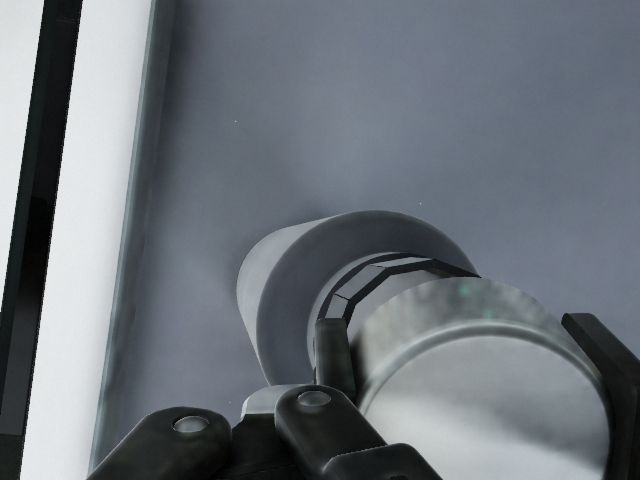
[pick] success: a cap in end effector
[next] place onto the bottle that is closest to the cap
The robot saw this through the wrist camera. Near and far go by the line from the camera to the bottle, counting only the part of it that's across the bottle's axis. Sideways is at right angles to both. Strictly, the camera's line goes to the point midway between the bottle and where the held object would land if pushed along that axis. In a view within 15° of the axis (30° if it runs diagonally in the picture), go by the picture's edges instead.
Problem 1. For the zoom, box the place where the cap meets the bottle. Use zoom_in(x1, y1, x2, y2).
zoom_in(220, 90, 610, 480)
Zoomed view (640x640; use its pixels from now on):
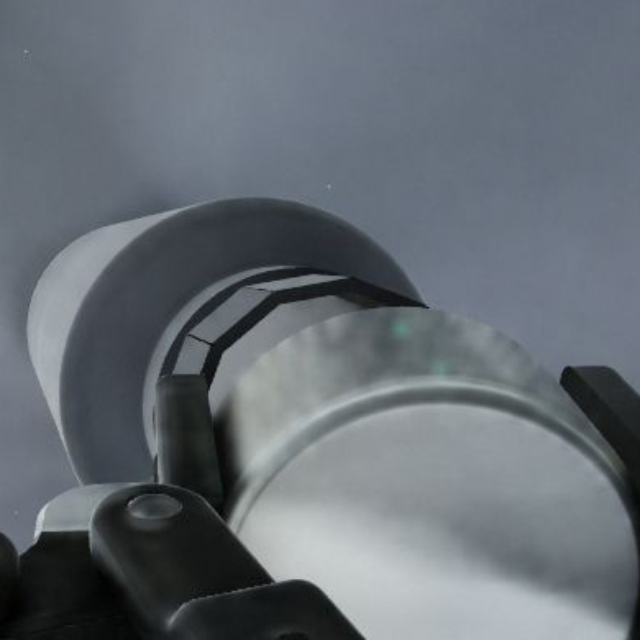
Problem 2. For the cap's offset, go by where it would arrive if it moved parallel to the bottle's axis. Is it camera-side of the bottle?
No.
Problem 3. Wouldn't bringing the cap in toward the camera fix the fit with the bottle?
Yes
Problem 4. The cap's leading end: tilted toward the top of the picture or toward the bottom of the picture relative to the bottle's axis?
up
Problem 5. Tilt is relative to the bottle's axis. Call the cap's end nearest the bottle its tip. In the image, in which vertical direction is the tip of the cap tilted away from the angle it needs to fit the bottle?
Up
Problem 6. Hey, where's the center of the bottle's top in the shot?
(339,434)
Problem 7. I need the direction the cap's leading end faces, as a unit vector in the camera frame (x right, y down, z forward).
[0.00, -0.27, 0.96]
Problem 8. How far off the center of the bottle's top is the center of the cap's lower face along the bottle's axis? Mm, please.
14.6 mm
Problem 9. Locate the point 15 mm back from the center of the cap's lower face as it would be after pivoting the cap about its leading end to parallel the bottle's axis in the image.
(431,515)
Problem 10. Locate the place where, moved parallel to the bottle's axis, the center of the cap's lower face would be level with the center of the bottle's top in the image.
(357,470)
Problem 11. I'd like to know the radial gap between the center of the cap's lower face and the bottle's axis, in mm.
5.7
